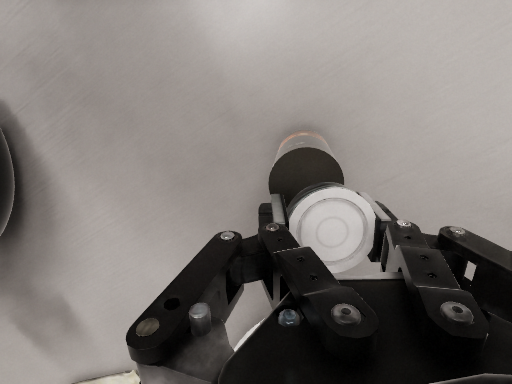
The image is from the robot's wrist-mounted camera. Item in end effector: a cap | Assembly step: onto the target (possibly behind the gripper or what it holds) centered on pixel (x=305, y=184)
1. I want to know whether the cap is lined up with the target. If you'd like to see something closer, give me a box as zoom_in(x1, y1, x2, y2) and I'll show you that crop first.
zoom_in(240, 90, 420, 270)
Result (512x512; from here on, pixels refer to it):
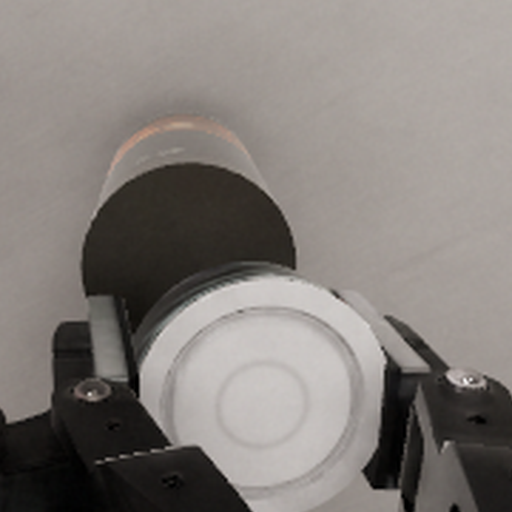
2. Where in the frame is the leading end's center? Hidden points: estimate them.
(242, 377)
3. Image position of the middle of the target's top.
(186, 269)
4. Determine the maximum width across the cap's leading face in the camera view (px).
240
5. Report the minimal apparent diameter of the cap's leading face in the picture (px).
219
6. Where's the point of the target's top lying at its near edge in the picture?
(171, 163)
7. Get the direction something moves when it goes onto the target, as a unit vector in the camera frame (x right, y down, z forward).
[0.13, -0.30, 0.94]
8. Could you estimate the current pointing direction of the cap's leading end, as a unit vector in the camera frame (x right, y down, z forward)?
[-0.02, -0.24, 0.97]
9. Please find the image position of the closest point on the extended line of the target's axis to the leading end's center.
(189, 302)
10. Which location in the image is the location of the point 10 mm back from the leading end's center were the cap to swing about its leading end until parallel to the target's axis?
(247, 402)
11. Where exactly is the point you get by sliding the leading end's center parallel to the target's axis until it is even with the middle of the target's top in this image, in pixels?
(234, 336)
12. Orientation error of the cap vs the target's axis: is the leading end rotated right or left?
left
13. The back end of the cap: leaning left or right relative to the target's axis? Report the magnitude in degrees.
10 deg right
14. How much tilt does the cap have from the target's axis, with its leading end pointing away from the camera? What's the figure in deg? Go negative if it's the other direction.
2
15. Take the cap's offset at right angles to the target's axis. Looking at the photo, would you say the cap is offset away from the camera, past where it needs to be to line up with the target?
Yes
